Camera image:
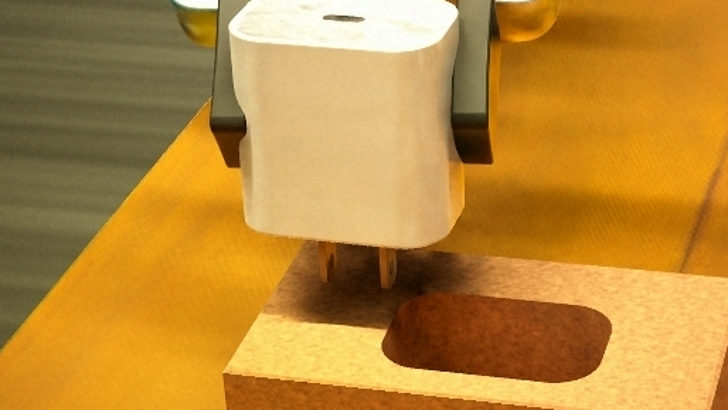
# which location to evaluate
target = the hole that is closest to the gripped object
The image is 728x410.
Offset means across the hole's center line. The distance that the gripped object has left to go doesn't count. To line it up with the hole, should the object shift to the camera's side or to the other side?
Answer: the camera's side

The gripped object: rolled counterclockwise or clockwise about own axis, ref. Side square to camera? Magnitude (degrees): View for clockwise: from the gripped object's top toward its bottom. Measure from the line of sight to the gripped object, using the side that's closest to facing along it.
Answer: clockwise, 19 deg

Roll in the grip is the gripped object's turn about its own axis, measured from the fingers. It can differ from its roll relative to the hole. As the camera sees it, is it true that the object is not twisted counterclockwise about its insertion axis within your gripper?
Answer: Yes

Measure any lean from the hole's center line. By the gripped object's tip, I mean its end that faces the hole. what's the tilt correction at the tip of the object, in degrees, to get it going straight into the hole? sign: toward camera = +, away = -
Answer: -2°

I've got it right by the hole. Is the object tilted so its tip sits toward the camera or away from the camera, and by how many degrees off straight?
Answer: Tip toward the camera, 2°
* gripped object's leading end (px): (359, 282)
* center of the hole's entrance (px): (497, 336)
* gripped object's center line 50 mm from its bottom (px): (345, 54)
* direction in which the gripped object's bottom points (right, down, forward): [0.04, 0.90, 0.44]
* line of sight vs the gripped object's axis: 61 deg
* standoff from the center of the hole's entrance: 0.3 cm
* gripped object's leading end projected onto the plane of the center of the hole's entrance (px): (360, 296)
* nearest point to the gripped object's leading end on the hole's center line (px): (496, 321)
